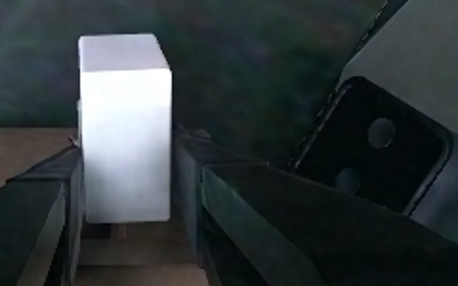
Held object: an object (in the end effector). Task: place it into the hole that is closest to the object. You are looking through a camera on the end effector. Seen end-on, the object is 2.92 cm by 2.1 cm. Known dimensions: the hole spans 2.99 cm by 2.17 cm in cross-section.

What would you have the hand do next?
Tilt the object's rear end 3.7° right and 2.8° farther from the camera, pivoting on its leading end. Turn it 2.4° counterclockwise, as seen from its rear end. Shift the object 10.7 mm left and 0.6 mm farther from the camera. Then guide it straight in.
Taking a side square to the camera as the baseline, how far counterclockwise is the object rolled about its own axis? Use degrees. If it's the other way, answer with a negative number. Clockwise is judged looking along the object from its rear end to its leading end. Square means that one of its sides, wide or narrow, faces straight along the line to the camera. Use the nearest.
+4.0
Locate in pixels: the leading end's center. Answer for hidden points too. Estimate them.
(123, 190)
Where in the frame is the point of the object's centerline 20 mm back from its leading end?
(122, 116)
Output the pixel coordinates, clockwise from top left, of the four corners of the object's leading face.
(83, 164), (154, 161), (171, 222), (85, 226)
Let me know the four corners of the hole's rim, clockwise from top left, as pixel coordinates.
(37, 179), (116, 179), (130, 238), (35, 239)
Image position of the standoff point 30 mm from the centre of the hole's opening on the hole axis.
(83, 93)
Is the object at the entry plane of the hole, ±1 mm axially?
no
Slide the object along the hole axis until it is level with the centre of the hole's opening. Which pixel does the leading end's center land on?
(122, 209)
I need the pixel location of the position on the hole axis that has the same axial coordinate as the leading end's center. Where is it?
(80, 187)
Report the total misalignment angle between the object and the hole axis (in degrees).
4.6
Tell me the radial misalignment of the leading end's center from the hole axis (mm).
10.7
